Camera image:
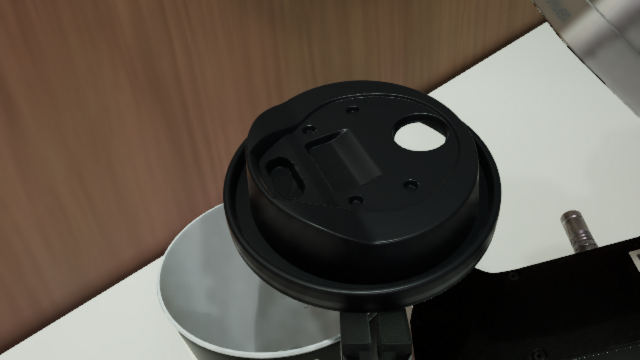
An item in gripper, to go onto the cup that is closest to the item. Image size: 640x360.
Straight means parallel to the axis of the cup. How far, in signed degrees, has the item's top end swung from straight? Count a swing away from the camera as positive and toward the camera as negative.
-13°
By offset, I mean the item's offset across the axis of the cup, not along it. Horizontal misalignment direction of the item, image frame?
right
